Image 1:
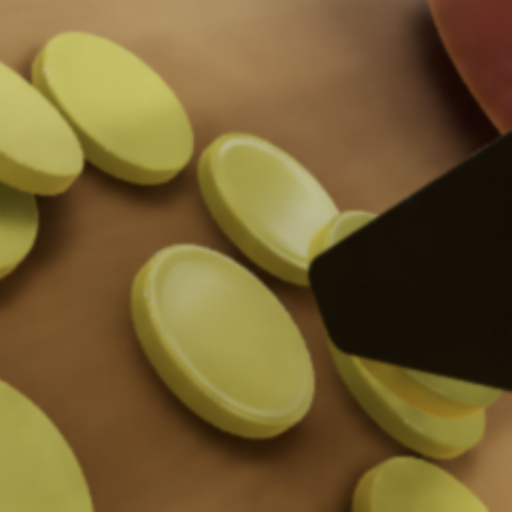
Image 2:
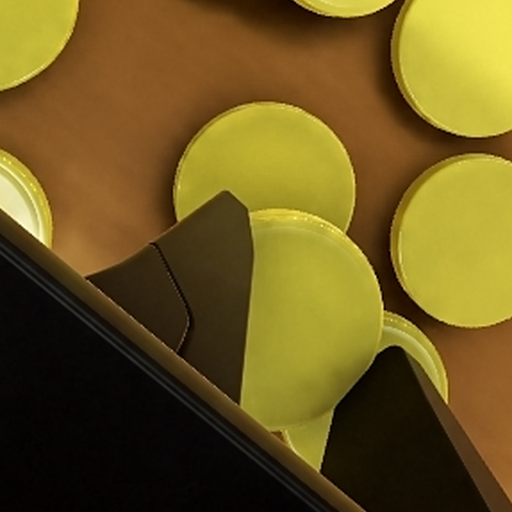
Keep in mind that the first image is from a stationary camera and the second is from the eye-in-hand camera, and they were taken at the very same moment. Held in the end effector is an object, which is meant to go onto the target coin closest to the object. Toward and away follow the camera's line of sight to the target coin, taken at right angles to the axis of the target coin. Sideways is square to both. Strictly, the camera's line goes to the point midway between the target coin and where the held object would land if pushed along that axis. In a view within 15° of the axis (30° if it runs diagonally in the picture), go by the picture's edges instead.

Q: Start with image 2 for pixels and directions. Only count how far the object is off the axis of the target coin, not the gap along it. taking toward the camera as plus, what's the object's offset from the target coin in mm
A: -9.2 mm
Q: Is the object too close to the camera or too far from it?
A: Too far
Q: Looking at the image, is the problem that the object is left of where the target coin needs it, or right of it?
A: It's left of it.
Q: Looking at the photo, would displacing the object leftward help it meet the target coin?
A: No
